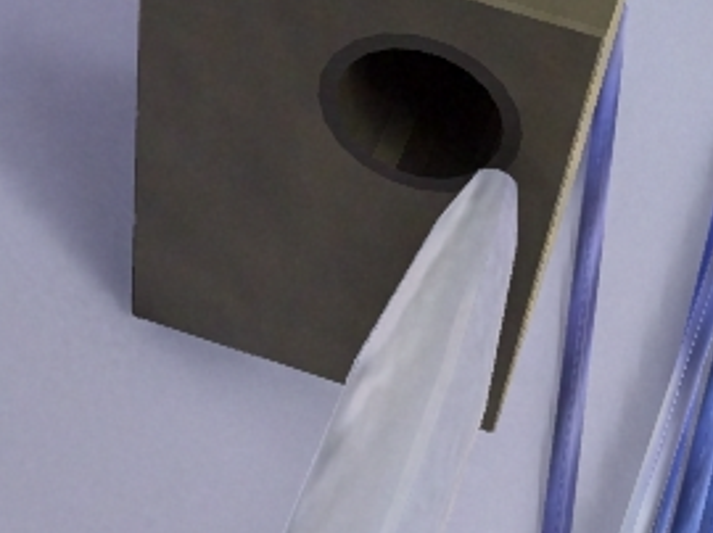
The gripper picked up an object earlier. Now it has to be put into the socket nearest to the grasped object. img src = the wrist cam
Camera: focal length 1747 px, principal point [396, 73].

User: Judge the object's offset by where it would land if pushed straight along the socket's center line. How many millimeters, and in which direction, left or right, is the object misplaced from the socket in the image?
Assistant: 7.0 mm, right

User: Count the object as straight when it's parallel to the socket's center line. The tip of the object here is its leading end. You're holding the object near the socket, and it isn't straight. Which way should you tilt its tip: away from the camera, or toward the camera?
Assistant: away

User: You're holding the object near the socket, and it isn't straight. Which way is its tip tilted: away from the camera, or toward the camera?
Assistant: toward

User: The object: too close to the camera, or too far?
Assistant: Too far

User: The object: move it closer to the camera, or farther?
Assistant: Closer

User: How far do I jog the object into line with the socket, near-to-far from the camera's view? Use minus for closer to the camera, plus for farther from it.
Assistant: -2.9 mm
